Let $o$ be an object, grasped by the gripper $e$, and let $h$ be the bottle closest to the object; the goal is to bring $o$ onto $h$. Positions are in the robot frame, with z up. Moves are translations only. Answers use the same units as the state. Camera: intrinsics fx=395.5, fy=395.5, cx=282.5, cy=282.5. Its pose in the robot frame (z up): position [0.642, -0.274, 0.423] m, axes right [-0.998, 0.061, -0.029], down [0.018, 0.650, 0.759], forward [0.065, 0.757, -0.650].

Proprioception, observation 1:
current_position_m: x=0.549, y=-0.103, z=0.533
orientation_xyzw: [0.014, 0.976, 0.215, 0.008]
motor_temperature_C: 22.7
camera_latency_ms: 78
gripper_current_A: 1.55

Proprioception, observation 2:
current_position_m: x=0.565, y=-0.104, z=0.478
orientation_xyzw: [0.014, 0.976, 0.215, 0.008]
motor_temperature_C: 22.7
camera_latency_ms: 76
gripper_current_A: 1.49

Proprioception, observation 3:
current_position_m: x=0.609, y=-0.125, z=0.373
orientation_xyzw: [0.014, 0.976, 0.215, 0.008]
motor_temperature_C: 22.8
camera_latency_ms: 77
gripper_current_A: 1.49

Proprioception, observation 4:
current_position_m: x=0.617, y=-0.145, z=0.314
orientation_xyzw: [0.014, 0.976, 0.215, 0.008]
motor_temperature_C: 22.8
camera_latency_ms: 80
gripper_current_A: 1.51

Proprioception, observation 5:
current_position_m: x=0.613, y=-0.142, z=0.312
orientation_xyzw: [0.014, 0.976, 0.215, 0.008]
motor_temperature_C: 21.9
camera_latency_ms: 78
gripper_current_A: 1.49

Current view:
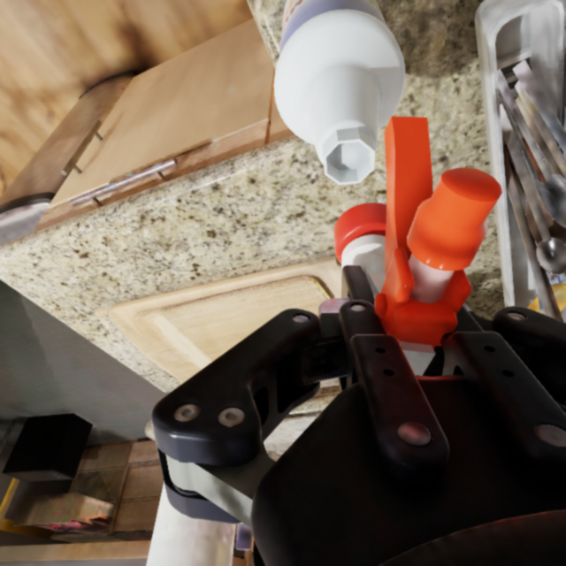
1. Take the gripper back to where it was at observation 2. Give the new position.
x=0.565, y=-0.104, z=0.478

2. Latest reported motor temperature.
21.9 C

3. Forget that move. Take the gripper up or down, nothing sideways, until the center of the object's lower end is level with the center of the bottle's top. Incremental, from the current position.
x=0.000, y=0.000, z=-0.033
